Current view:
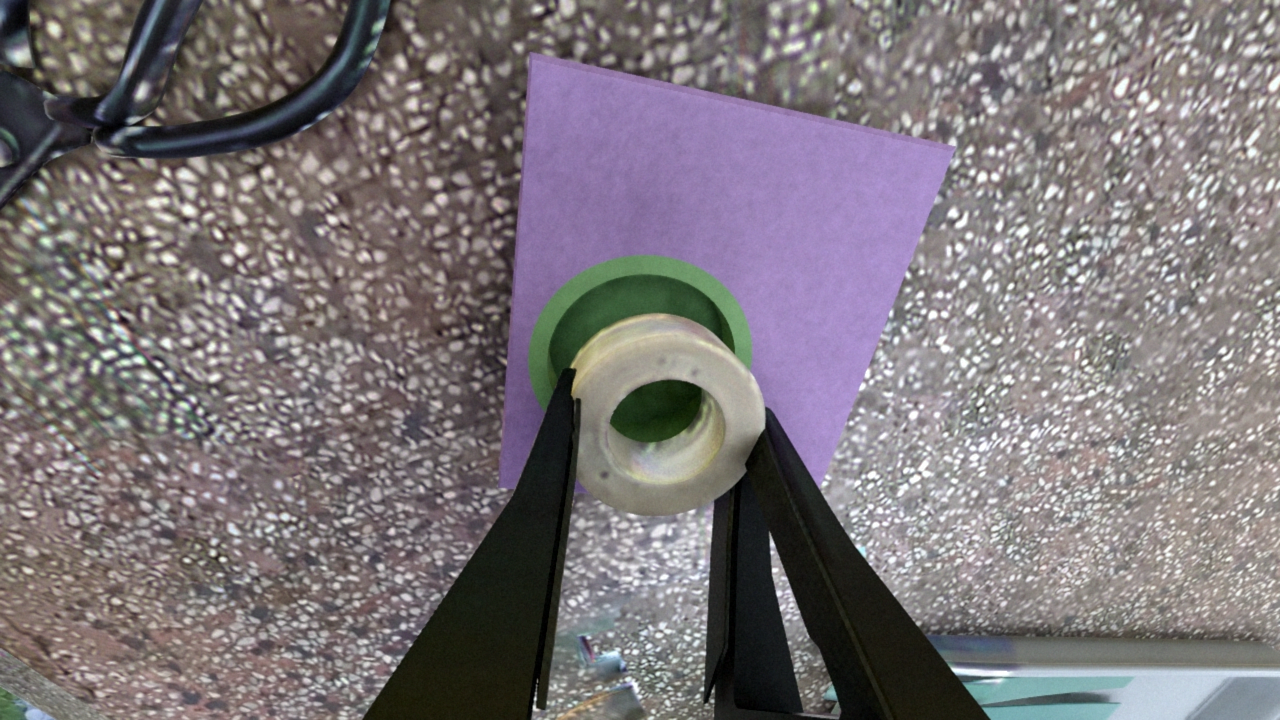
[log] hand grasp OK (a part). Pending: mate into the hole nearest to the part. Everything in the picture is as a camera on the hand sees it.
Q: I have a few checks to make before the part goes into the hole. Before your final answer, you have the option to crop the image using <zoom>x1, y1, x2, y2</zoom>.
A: <zoom>390, 100, 780, 490</zoom>
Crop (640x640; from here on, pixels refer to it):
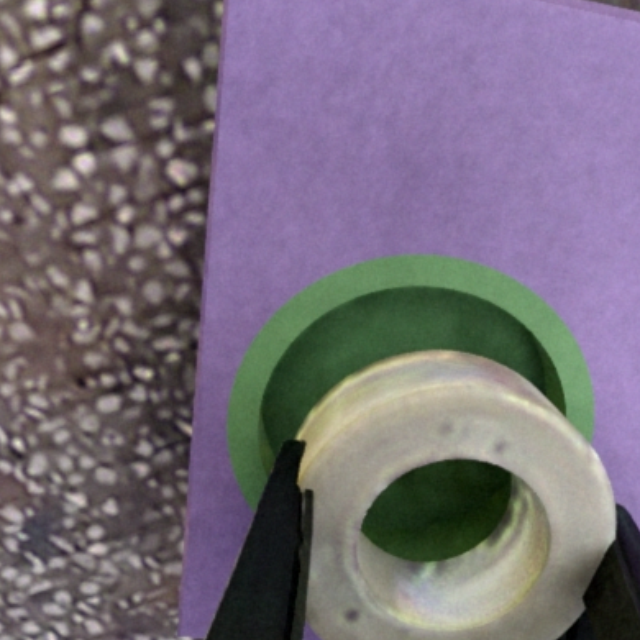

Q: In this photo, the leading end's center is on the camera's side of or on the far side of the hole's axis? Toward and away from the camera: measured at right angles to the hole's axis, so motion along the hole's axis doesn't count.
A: far side

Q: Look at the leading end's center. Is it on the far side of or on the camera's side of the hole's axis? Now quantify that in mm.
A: 7.2 mm to the far side

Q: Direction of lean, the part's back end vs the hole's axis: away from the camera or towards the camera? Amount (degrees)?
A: 3 deg towards

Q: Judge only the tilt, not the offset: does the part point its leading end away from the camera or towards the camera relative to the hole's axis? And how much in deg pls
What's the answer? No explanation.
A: 3 deg away
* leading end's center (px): [430, 488]
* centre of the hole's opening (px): [415, 436]
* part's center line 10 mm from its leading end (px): [443, 520]
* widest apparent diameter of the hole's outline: 309 px
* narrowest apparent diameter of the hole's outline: 276 px
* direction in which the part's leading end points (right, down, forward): [-0.15, -0.35, 0.92]
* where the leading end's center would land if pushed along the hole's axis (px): [427, 478]
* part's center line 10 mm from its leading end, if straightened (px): [441, 524]
